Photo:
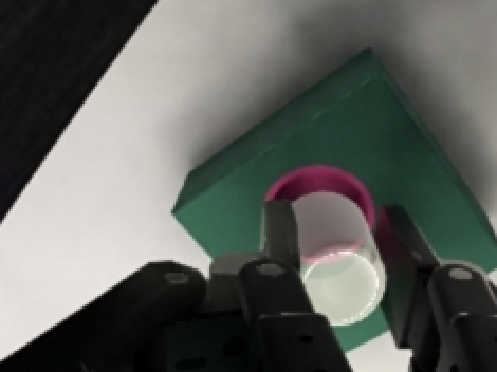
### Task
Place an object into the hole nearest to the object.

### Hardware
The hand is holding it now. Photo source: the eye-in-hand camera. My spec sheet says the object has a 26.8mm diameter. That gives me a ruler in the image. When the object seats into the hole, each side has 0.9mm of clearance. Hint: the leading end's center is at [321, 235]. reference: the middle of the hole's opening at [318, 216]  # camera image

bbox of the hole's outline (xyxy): [268, 172, 367, 258]
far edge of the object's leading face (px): [322, 278]
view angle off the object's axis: 21 degrees
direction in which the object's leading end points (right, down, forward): [0.02, -0.18, 0.98]
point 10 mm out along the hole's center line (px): [318, 234]
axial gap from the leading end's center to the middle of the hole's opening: 0.0038 m
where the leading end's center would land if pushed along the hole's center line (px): [321, 229]
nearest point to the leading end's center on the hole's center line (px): [318, 223]

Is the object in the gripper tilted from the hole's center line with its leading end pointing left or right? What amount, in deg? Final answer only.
left, 8 degrees

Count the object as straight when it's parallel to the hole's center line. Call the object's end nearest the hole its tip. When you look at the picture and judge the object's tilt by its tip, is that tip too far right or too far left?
The tip is too far left.

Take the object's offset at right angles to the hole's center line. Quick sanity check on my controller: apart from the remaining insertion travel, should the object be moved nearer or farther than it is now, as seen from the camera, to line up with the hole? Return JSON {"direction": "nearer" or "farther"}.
{"direction": "nearer"}

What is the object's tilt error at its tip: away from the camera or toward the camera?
The tip is off by 11° away from the camera.

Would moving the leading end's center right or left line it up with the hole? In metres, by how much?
left, 0.0010 m

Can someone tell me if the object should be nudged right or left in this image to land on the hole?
It should be nudged left.
